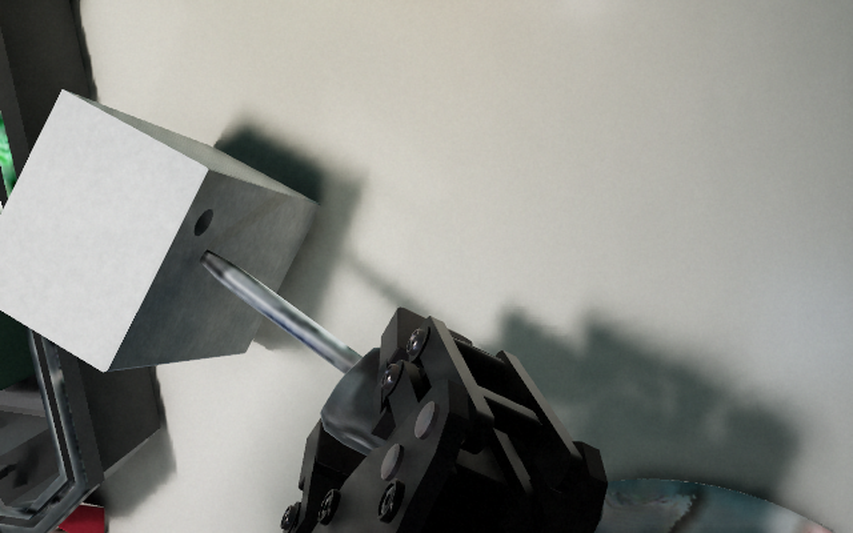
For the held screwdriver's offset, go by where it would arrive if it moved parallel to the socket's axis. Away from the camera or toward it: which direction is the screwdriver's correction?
Toward the camera.

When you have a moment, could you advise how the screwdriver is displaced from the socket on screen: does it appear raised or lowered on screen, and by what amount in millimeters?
Lowered, 6 mm

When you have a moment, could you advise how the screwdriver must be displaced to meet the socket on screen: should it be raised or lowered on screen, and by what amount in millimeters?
Raised, 6 mm

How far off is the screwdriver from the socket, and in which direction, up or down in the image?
6 mm down

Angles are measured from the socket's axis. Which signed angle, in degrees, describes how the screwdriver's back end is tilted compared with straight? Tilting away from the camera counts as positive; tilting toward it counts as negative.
+6°

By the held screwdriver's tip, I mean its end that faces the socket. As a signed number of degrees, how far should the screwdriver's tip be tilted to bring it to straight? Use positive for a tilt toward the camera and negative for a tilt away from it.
-6°

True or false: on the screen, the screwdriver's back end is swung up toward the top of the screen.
False
